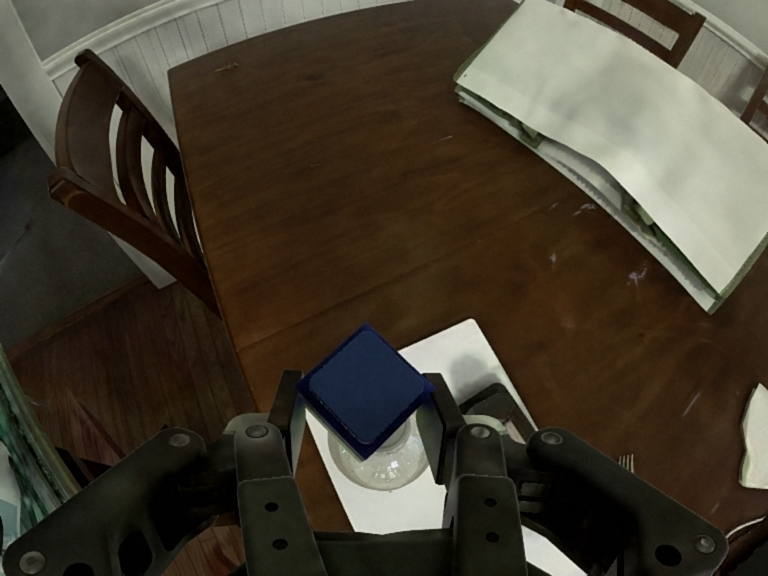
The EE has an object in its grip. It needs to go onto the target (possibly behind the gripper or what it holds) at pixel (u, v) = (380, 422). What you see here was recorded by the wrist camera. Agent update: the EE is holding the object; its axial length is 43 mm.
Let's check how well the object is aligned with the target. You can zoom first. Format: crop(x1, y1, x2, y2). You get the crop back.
crop(290, 310, 460, 480)
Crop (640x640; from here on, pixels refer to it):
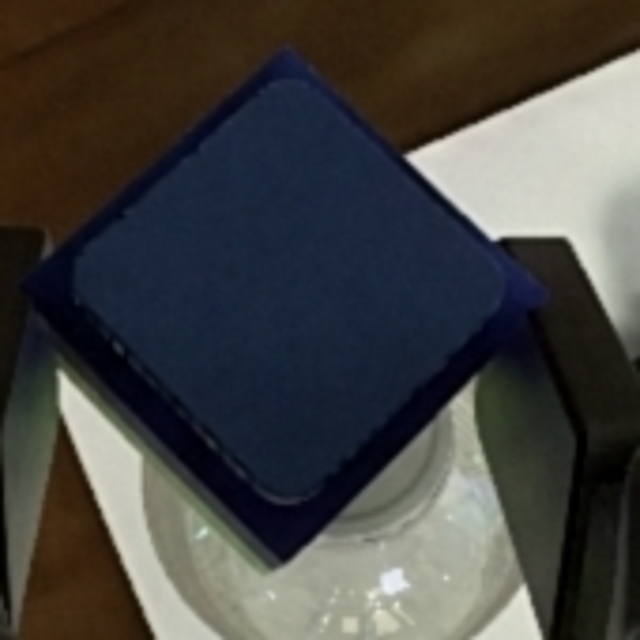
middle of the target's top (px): [339, 424]
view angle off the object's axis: 10 deg
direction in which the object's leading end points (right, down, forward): [-0.10, 0.45, 0.88]

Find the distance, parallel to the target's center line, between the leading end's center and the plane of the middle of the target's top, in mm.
Hard to tell when looking along the axis: about 6 to 26 mm. A look from the side would help.
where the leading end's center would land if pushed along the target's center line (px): [277, 408]
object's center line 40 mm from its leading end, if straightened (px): [228, 271]

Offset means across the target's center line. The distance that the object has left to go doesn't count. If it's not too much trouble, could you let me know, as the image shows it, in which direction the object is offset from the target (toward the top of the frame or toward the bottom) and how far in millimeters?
Toward the top of the frame, 2 mm

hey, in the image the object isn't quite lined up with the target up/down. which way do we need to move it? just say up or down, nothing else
down
